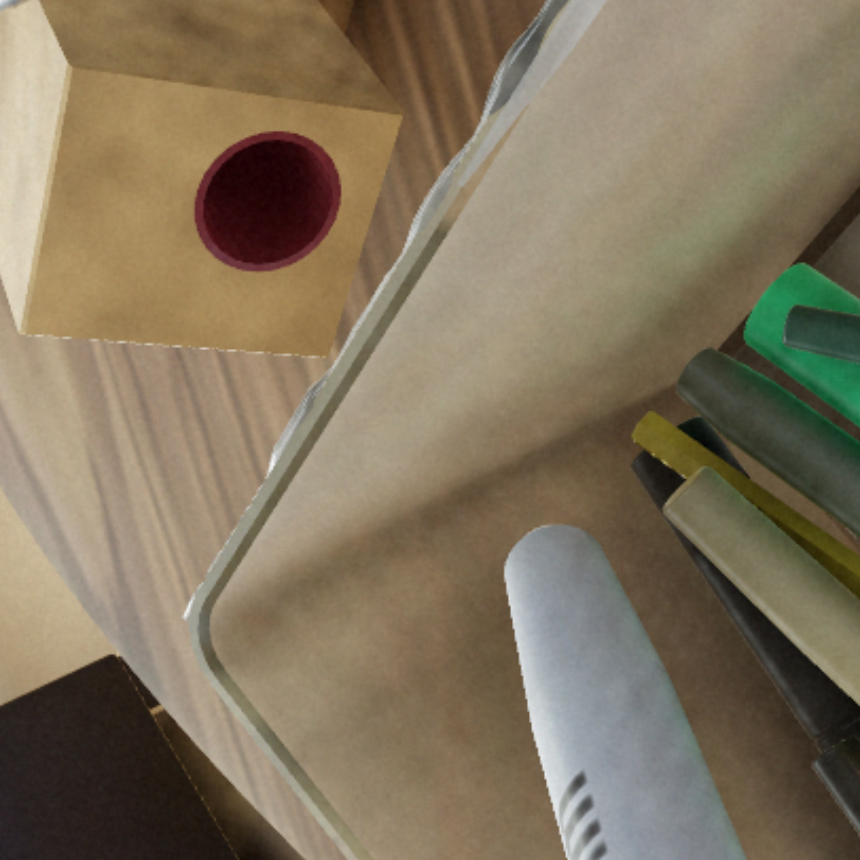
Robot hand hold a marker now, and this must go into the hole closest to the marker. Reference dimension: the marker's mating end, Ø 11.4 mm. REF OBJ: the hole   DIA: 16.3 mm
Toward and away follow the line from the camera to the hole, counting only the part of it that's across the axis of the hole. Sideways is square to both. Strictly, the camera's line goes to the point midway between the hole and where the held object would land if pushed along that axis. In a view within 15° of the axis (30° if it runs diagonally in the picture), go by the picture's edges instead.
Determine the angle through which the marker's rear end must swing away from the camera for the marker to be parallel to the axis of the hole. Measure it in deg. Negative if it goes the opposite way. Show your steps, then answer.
If it were straight, the marker would be seen about 47° from end-on
It's seen about 36° from end-on
Its rear end leans 47 - 36 = 11° closer to the camera, so its leading end points farther from the camera
Answer: 11
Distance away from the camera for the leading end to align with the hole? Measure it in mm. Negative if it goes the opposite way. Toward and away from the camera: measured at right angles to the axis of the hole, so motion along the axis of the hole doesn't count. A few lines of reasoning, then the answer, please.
Leading end at [547, 547], hole at [268, 203]
Gap along the axis ≈ 75.4 mm
Pushed straight in, it lands at [297, 157]
Its miss has a component of 22.9 px closer to the camera
Scale that way ≈ 7.28 px/mm
Offset = 22.9 / 7.28 = 3.1 mm
Answer: 3.1
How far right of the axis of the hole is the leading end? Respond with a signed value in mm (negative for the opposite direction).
5.8
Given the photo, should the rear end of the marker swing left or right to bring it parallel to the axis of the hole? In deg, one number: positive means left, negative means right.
-8
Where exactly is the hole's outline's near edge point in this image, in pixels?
[236, 152]
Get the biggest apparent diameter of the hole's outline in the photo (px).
135
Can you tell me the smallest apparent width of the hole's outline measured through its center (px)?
116
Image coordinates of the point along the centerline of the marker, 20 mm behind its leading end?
[597, 691]
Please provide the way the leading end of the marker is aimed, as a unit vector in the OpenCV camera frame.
[-0.09, -0.60, 0.80]
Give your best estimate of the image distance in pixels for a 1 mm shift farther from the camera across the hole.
7.2
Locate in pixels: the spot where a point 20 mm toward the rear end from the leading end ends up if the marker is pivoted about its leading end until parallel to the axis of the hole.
[647, 704]
